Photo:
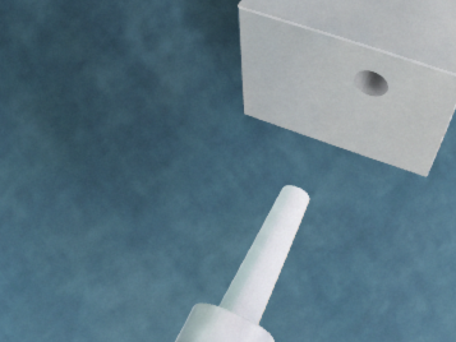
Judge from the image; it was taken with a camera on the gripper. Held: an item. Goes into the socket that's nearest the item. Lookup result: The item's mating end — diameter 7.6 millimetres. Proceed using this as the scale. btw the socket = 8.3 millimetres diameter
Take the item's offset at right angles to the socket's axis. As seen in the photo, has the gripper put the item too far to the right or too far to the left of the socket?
It has put it too far to the left.
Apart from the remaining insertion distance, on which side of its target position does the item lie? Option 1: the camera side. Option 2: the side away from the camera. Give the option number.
2
